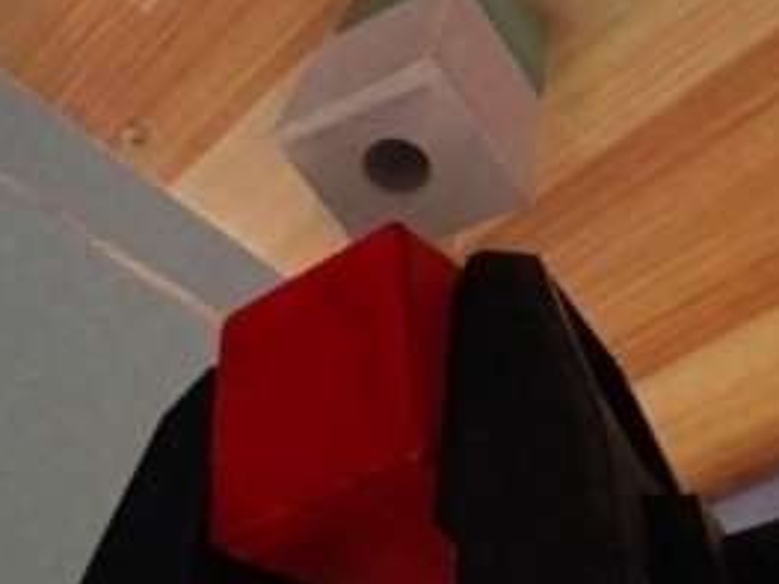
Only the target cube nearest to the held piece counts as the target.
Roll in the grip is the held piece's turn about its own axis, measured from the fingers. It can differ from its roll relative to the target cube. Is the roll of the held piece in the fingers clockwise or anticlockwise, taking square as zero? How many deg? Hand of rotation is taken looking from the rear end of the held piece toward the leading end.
6 degrees anticlockwise

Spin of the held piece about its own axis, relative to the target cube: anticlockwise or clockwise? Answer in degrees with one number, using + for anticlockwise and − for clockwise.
5

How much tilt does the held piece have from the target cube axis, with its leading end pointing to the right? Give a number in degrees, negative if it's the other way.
-16

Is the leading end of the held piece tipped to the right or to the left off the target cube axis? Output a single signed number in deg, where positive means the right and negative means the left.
-16

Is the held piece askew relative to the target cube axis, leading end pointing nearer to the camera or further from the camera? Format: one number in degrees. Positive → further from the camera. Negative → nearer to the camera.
-7

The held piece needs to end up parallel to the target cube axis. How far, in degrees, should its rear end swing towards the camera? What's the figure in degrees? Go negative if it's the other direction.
7

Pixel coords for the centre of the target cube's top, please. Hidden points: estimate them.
[399, 172]

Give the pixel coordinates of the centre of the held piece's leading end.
[384, 318]

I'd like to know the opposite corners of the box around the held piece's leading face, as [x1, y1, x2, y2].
[217, 210, 542, 404]

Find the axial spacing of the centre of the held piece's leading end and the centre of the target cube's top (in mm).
29

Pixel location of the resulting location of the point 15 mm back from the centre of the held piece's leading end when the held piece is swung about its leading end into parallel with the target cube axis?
[360, 412]

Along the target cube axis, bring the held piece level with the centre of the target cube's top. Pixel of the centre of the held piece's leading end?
[421, 178]

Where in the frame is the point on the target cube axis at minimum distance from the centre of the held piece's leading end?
[358, 310]

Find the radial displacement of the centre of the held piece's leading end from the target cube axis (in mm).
3
